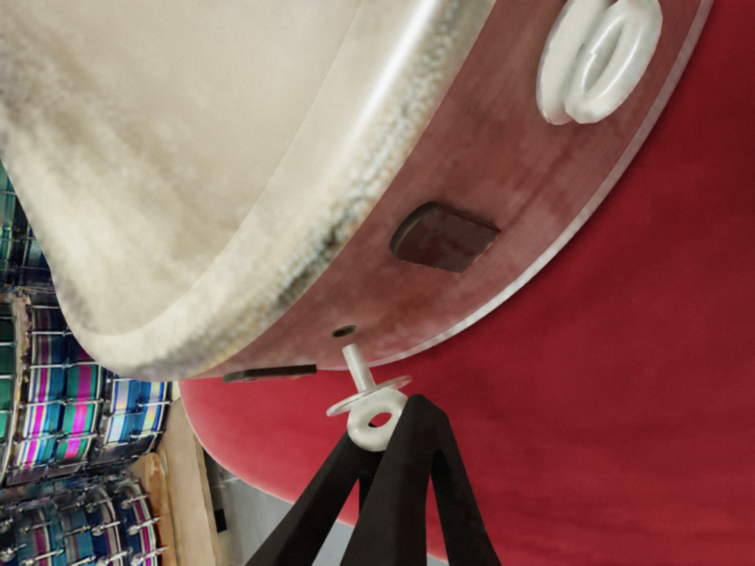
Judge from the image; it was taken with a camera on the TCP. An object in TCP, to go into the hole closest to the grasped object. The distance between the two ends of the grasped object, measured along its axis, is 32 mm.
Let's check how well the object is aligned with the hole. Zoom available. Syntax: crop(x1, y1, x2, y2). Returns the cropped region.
crop(310, 300, 460, 450)
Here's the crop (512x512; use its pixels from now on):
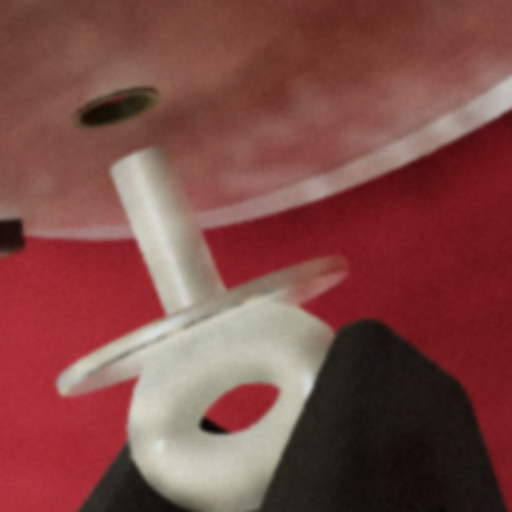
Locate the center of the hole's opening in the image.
(116, 111)
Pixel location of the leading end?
(138, 158)
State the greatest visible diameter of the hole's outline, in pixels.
72
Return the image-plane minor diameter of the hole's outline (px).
22
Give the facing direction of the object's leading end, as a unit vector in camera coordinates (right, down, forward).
[-0.39, -0.87, 0.31]
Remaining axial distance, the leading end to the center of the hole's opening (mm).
2.8 mm
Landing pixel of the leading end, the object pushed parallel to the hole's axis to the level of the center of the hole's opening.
(129, 130)
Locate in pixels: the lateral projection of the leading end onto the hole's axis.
(125, 140)
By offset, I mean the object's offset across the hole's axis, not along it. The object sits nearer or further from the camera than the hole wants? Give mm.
Further, 6.7 mm.
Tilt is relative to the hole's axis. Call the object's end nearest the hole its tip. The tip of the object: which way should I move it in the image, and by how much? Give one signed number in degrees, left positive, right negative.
-4.2°
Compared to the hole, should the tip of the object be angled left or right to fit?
Right.
